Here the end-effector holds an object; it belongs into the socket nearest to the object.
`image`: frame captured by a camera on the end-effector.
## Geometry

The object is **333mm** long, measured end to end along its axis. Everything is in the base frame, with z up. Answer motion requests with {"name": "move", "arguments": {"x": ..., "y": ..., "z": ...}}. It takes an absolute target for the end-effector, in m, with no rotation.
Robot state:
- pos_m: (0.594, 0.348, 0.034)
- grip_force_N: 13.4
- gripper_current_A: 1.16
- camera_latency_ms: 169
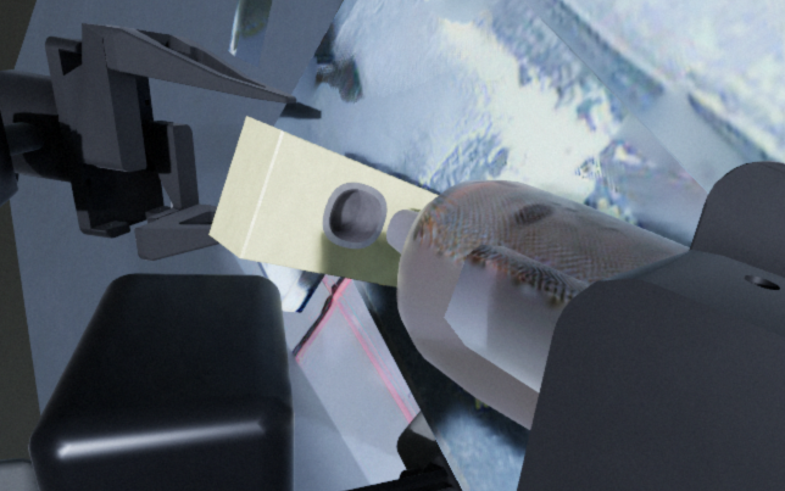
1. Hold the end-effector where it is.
{"name": "move", "arguments": {"x": 0.594, "y": 0.348, "z": 0.034}}
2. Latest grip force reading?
13.4 N
